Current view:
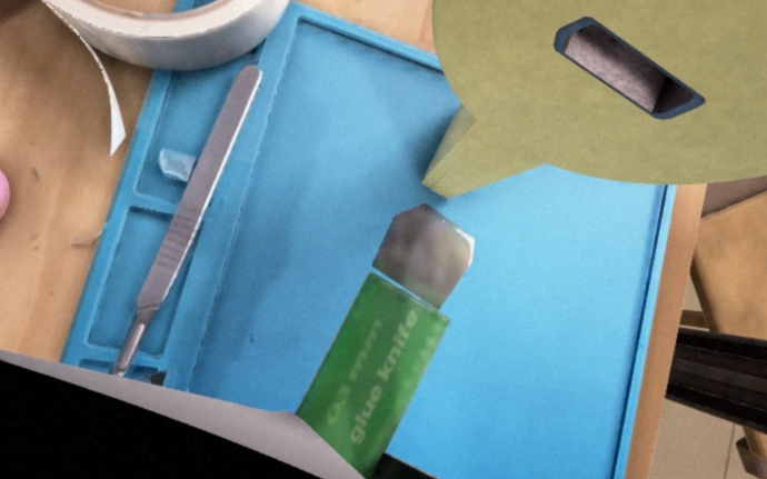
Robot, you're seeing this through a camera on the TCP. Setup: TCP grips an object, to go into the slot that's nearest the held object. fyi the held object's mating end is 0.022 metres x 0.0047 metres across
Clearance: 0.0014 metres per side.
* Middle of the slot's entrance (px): (624, 71)
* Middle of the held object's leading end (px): (449, 216)
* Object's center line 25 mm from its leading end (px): (395, 317)
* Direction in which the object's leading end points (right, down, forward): [0.46, -0.89, -0.02]
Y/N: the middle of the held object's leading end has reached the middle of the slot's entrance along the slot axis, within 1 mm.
No
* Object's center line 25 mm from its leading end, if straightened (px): (398, 320)
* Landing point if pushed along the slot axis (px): (509, 90)
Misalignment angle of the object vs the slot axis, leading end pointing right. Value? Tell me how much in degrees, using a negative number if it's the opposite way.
3.1
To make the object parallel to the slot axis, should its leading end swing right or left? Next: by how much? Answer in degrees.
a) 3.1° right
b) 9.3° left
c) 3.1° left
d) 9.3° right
c
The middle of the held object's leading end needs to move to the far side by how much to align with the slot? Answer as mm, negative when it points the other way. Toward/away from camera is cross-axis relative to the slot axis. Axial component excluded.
-13
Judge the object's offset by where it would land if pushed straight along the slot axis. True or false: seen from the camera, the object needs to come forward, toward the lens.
True
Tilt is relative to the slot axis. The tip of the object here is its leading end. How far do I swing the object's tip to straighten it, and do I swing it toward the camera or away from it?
7.6°, away from the camera
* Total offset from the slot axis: 23 mm
